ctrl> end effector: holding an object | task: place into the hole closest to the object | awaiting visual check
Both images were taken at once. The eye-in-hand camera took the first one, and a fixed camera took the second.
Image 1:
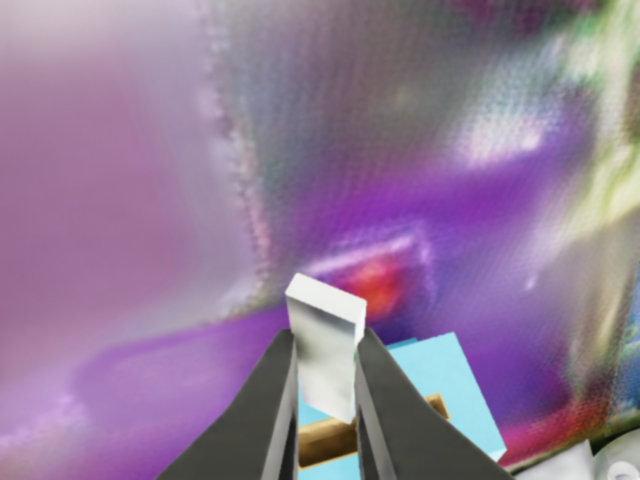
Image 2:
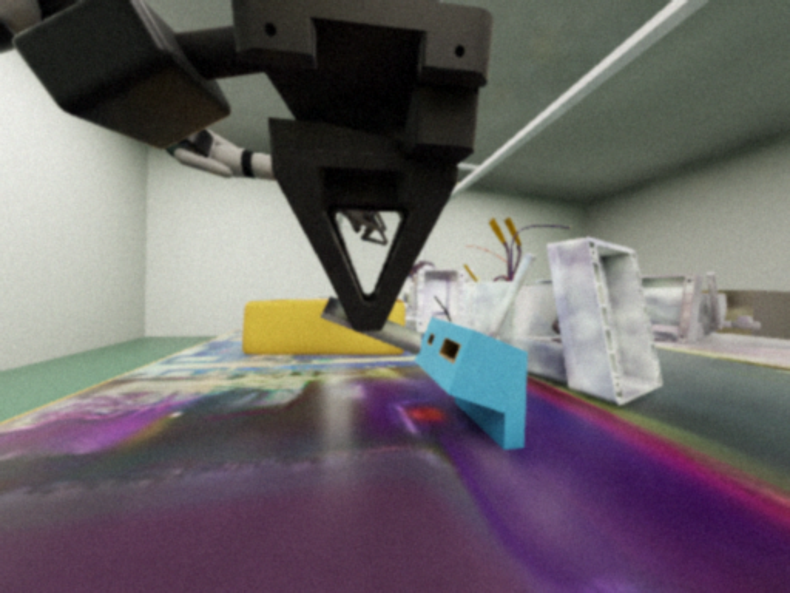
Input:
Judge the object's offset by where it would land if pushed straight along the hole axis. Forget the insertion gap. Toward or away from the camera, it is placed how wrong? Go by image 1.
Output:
Too far away from the camera

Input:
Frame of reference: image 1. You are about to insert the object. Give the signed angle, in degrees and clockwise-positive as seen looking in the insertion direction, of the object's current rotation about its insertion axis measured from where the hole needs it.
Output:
+41°

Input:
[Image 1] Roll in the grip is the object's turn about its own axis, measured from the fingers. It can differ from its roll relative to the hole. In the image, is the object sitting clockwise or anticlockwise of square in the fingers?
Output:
clockwise

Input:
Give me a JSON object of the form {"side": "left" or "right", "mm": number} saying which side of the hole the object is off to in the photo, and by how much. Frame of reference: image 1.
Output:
{"side": "right", "mm": 0.9}

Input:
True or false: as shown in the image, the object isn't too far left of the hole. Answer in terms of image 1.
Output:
True
